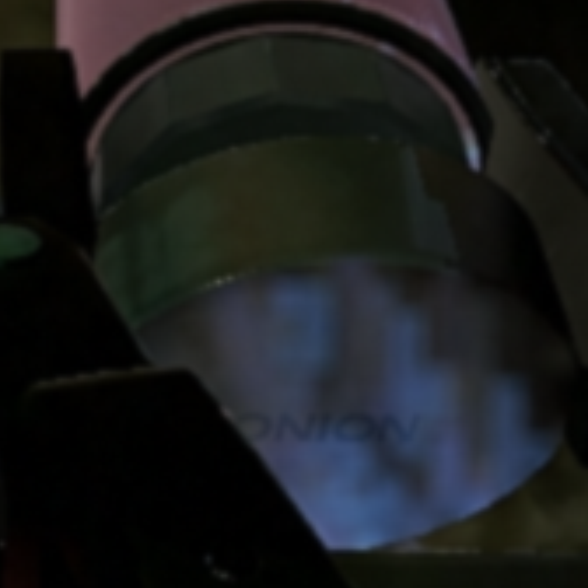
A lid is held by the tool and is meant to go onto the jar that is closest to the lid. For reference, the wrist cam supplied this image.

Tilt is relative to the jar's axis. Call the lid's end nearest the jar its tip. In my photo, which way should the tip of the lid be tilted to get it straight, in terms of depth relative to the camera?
Away from the camera
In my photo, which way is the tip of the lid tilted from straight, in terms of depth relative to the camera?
Toward the camera
